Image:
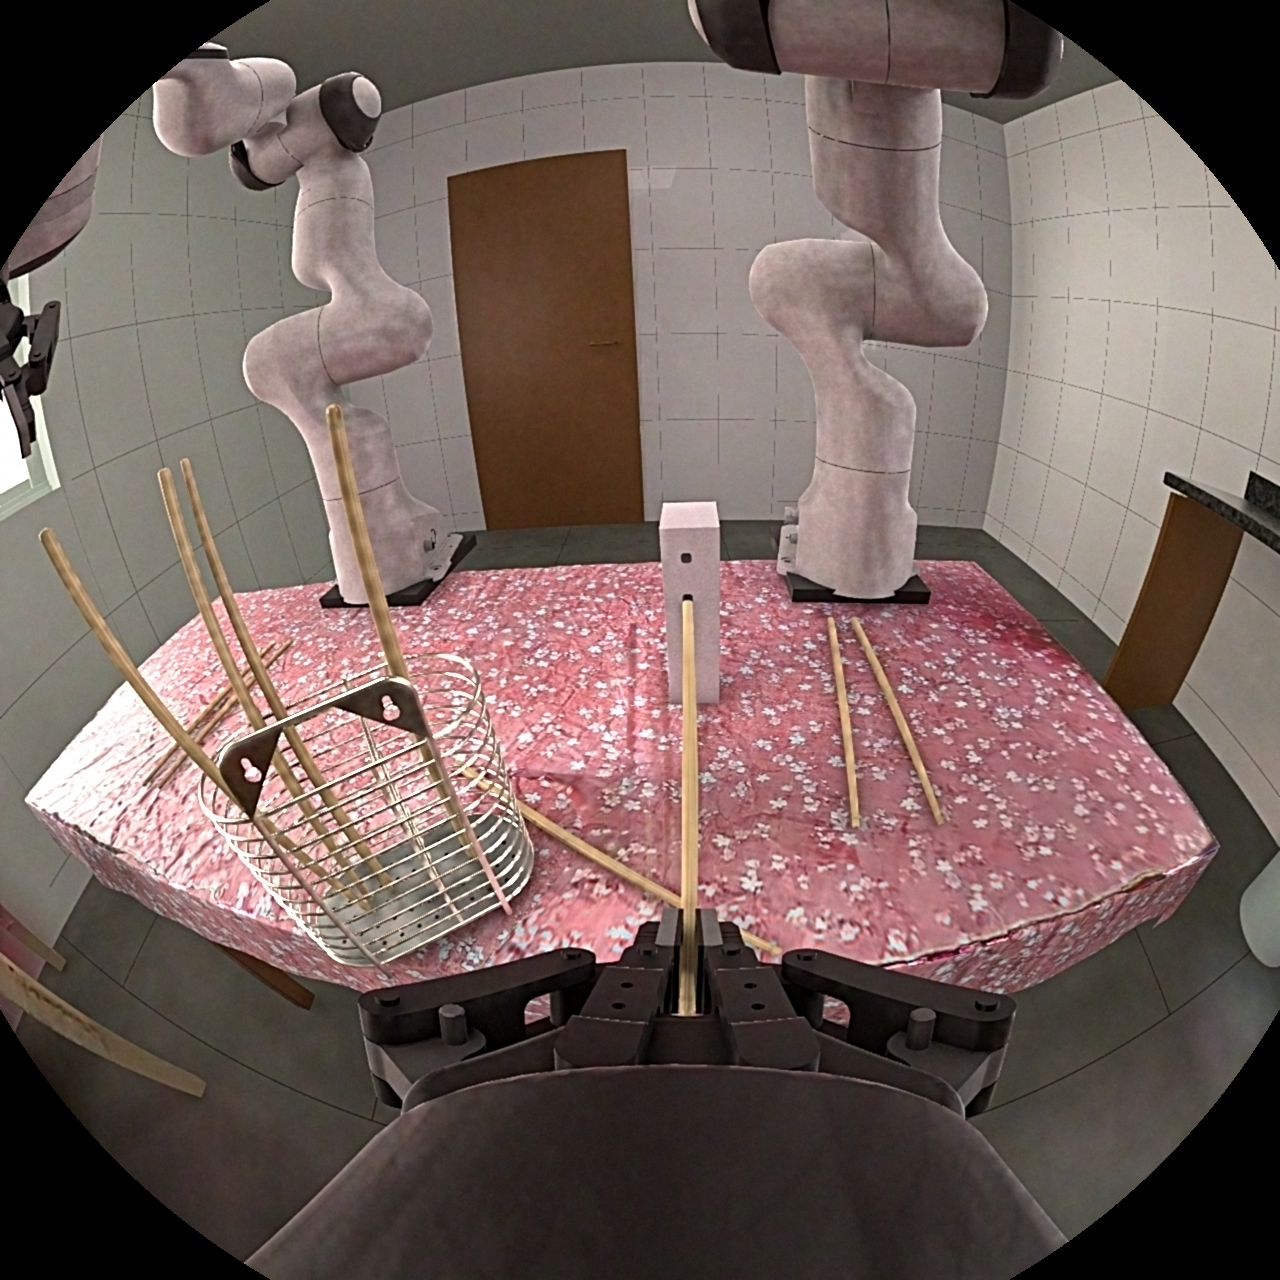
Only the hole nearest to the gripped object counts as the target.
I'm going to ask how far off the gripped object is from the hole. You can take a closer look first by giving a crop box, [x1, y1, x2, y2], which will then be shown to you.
[630, 540, 730, 640]
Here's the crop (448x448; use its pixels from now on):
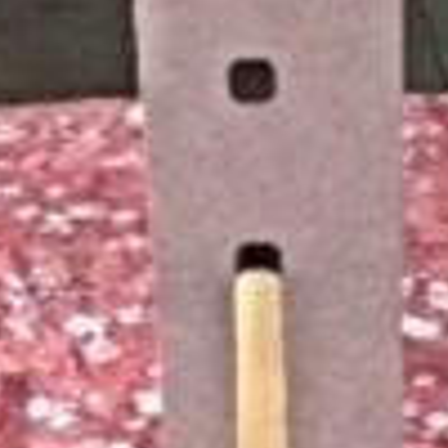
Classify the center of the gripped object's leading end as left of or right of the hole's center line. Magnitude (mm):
0.0 mm
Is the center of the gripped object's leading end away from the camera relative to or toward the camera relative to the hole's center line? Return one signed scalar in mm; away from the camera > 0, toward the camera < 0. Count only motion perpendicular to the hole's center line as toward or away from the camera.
-4.3
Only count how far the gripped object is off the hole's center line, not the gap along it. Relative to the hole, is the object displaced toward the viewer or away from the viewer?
Toward the viewer
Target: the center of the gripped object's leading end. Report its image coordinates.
[258, 282]
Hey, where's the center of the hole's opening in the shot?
[258, 263]
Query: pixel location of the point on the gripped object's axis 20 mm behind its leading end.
[259, 346]
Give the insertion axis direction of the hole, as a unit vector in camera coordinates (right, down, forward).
[0.09, -0.54, 0.84]
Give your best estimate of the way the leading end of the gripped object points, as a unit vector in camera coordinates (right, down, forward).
[0.07, -0.54, 0.84]
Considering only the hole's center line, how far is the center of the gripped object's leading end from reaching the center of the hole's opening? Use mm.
14.5 mm
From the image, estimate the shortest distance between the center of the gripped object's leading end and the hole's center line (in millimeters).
4.3 mm
